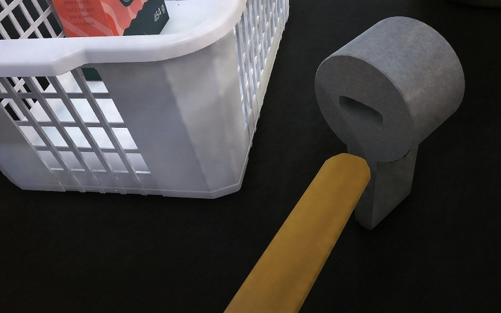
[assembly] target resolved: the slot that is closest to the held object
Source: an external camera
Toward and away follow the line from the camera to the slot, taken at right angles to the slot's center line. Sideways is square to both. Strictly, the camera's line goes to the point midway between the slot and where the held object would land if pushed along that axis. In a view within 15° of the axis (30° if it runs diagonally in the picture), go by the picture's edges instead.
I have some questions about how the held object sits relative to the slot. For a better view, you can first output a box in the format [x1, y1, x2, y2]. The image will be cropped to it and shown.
[210, 20, 470, 280]
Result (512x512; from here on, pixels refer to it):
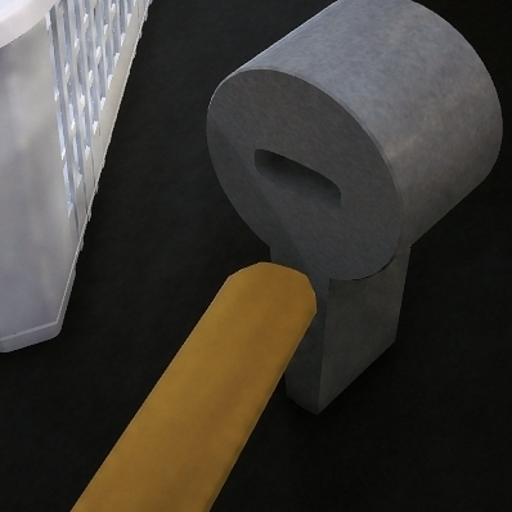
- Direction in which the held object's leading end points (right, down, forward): [0.52, -0.68, 0.51]

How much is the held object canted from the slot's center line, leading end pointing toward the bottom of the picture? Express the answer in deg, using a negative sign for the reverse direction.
-14.8

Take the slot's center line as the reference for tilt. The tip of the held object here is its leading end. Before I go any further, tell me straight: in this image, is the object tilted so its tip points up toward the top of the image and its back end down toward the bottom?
Yes
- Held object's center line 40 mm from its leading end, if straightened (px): (148, 388)
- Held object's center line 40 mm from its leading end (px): (196, 420)
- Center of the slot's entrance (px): (296, 179)

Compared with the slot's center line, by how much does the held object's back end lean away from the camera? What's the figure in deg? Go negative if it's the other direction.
-6.7

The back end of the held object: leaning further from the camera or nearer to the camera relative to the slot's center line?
Nearer
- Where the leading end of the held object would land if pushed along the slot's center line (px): (323, 241)
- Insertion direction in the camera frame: [0.74, -0.55, 0.40]

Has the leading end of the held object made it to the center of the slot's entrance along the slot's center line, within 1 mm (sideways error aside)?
No
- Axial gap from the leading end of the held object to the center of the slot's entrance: 13 mm
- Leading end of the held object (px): (282, 275)

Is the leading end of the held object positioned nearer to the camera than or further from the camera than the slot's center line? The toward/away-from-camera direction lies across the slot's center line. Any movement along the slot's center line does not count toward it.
Further
